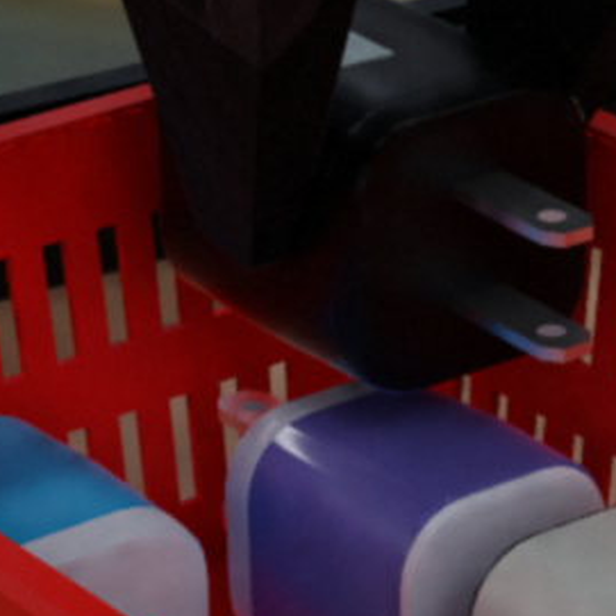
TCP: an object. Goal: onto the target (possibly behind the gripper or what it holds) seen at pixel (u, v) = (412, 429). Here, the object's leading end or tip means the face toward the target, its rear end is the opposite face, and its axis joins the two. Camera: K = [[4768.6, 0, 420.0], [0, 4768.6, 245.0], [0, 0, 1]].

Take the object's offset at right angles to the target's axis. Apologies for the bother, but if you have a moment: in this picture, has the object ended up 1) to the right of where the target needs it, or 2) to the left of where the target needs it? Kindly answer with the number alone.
2
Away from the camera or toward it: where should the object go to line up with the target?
Toward it
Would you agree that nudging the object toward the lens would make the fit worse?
No
